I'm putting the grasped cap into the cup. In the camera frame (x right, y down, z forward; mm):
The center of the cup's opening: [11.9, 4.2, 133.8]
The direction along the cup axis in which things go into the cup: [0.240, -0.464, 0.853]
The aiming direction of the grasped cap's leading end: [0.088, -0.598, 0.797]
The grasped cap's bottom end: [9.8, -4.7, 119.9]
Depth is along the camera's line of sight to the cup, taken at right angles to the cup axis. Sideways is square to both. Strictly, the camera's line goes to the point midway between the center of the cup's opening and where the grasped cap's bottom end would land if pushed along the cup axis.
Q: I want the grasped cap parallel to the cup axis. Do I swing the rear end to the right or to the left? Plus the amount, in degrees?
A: 10.6° left

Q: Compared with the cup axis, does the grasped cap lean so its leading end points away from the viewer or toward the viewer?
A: Toward

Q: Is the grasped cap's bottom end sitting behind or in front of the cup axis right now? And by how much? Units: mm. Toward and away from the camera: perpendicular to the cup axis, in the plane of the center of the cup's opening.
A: 13.9 mm in front
